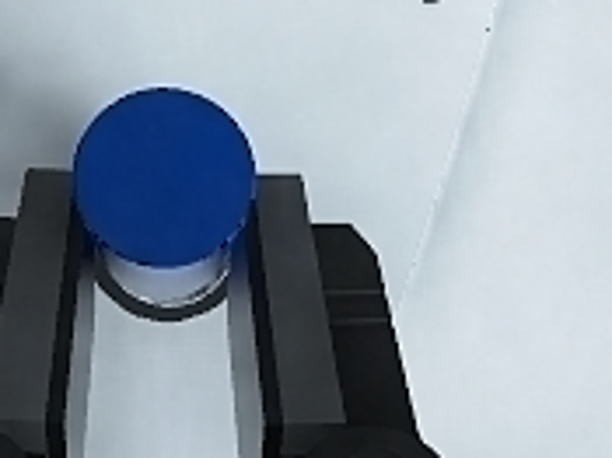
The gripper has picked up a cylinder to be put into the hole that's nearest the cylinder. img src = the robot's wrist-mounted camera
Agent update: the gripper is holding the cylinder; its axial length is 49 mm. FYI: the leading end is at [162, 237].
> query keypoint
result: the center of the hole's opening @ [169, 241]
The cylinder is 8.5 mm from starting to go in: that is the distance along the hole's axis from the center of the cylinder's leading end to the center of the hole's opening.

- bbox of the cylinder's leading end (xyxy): [98, 174, 226, 300]
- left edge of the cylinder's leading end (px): [98, 236]
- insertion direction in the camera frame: [-0.18, 0.25, 0.95]
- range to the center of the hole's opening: 16.6 cm
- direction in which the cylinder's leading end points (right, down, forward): [-0.07, 0.35, 0.93]
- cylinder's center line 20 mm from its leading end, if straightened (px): [183, 236]
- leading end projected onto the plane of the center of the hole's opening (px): [155, 237]
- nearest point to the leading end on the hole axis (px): [177, 241]
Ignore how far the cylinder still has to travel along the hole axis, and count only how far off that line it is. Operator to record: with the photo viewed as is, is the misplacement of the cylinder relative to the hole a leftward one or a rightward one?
Leftward
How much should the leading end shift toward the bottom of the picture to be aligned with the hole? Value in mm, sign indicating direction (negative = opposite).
+0.5
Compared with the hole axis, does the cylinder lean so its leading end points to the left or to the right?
right
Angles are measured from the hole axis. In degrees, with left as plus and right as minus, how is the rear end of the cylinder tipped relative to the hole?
+6°
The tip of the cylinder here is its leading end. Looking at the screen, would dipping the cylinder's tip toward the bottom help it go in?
No
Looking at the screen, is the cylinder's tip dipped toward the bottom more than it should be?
Yes
